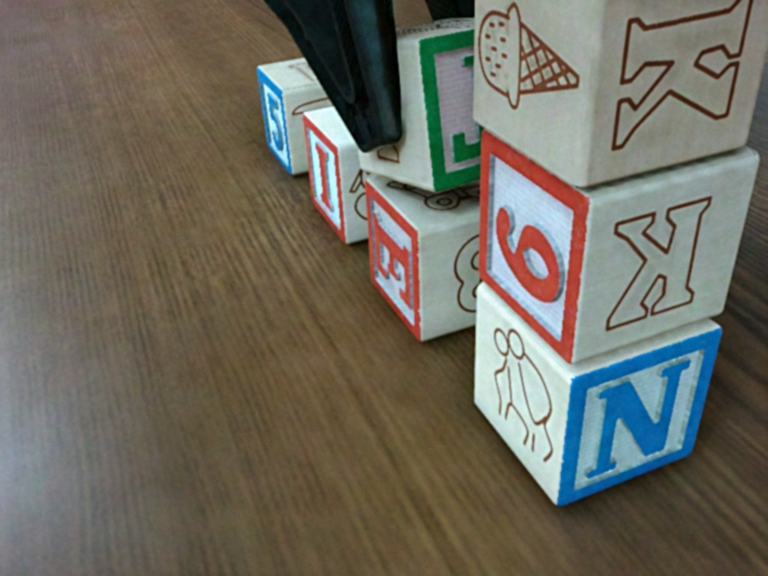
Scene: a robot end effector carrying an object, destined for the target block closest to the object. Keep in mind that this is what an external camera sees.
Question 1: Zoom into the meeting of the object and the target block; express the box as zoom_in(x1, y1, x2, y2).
zoom_in(230, 0, 580, 350)
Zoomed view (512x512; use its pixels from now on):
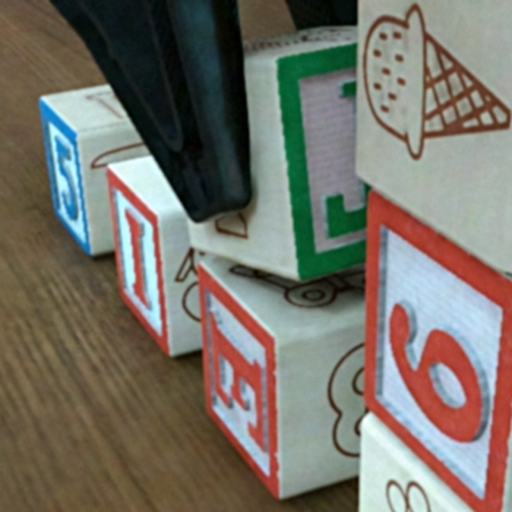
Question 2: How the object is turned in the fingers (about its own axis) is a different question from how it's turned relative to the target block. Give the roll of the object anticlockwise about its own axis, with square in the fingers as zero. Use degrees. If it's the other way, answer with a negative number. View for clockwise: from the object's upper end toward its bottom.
+6
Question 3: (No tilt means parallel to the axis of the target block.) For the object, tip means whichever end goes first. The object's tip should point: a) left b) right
a
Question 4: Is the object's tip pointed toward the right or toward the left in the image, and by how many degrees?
Toward the right, 5°
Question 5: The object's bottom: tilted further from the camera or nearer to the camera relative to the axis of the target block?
nearer
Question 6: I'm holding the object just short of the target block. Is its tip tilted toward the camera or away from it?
Toward the camera.
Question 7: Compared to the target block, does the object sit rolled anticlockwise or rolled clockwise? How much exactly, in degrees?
anticlockwise, 9 deg
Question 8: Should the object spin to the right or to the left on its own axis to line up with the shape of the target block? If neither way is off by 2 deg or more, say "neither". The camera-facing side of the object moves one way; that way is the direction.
left
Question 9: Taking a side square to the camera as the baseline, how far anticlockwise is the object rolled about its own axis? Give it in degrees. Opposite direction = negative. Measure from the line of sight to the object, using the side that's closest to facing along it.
+35
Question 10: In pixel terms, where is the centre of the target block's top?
(320, 273)
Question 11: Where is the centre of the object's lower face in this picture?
(321, 244)
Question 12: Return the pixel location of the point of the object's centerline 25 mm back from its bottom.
(305, 74)
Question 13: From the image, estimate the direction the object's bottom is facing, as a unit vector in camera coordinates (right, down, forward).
[0.13, 0.91, 0.39]
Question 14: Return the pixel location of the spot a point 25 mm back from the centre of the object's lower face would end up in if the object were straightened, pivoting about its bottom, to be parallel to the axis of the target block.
(321, 79)
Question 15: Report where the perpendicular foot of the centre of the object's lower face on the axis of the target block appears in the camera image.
(320, 241)
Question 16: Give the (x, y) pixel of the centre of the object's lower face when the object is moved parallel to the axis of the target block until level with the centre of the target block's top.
(321, 276)
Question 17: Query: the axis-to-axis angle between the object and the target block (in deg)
11 deg
